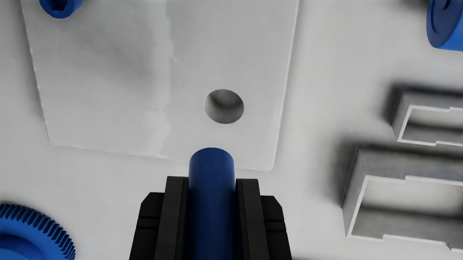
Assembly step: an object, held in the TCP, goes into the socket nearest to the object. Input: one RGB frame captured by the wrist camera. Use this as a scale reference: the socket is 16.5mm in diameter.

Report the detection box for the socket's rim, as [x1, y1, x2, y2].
[203, 89, 243, 123]
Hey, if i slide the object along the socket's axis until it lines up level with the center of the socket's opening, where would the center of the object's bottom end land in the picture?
(223,115)
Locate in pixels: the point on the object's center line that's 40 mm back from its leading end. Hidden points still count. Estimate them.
(211,256)
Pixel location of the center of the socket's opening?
(223,107)
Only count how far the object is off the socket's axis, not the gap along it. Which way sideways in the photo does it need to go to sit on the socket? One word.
left
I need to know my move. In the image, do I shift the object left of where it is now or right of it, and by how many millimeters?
Left of it, 0.8 mm
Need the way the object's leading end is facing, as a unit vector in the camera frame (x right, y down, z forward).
[-0.03, -0.61, 0.79]
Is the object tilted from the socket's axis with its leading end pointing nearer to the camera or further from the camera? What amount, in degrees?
nearer, 2°
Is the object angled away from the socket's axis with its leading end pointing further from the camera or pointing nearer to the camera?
nearer
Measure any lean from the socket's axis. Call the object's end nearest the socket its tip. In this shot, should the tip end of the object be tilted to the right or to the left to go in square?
It should be tilted to the right.
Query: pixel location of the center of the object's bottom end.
(211,163)
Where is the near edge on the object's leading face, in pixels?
(216,146)
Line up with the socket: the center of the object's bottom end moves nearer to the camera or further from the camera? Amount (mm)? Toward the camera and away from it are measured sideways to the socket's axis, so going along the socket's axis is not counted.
nearer, 3.8 mm
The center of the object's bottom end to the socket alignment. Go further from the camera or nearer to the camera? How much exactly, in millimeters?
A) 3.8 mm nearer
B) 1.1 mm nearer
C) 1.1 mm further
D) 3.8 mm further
A
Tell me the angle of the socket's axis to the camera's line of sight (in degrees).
32°
